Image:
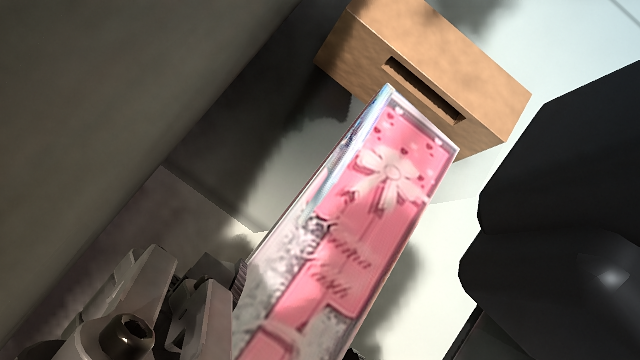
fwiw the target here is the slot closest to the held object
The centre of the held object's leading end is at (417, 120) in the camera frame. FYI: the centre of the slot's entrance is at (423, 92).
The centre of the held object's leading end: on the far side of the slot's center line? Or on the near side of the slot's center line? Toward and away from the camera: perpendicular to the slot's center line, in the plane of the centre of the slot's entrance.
Near side
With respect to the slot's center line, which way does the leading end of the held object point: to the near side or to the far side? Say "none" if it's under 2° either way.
Far side
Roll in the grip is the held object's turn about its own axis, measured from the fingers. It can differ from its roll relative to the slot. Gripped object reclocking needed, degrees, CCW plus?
+2°
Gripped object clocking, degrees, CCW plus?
-2°
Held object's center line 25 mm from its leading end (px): (395, 154)
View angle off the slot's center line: 54°
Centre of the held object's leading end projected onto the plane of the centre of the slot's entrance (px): (433, 95)
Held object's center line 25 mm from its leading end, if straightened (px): (393, 158)
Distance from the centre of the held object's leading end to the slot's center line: 6.0 mm
